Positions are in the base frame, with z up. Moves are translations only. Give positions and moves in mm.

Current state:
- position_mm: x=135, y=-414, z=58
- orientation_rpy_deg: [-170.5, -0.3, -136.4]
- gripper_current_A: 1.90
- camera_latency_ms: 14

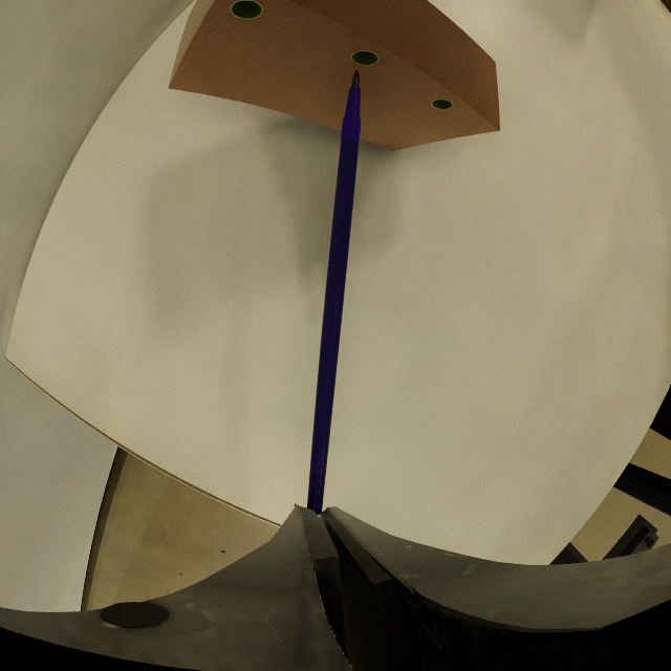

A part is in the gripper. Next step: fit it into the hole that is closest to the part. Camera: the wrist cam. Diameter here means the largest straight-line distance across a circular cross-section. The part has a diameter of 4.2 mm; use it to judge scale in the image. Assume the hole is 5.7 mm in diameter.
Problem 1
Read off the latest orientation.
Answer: [-170.5, -0.3, -136.4]

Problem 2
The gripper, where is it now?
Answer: x=135, y=-414, z=58
